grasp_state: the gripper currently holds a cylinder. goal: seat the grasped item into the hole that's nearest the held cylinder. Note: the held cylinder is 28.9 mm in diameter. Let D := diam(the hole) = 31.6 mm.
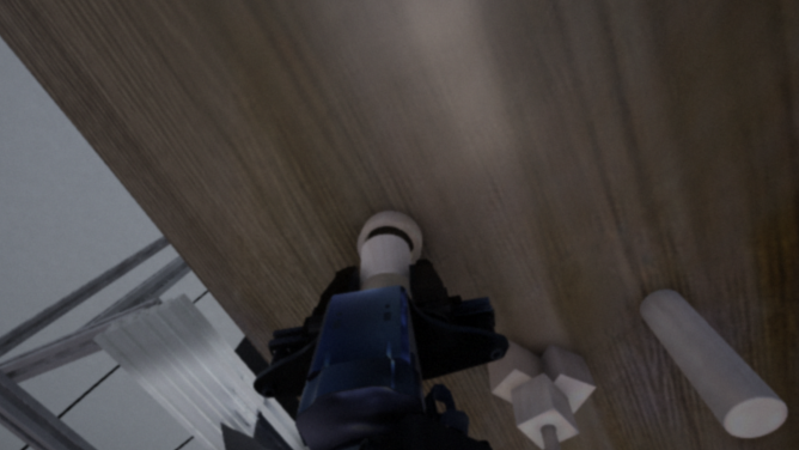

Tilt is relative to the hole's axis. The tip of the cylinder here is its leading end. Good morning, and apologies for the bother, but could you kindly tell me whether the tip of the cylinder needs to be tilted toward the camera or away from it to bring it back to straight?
Away
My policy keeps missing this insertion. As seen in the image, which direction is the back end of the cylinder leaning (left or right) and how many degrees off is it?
Right, 13 degrees
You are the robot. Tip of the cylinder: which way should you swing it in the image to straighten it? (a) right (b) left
a
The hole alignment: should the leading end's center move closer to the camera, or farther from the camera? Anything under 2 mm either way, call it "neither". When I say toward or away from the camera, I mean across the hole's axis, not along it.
farther
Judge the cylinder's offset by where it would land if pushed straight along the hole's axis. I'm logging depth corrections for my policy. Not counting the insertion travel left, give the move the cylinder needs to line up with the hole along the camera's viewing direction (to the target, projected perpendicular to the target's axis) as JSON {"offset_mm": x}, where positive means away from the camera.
{"offset_mm": 5}
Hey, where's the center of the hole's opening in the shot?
(388, 249)
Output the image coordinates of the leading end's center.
(385, 252)
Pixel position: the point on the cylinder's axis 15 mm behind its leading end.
(386, 270)
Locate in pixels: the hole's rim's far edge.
(382, 269)
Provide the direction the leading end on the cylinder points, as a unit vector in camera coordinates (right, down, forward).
[-0.13, -0.63, 0.77]
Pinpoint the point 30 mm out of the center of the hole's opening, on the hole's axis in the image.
(380, 274)
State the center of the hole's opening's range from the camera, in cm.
23.7 cm
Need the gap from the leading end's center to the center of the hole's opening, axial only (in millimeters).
13
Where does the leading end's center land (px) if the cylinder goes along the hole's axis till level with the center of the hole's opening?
(389, 242)
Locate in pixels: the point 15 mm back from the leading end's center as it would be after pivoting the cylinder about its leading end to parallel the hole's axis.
(381, 265)
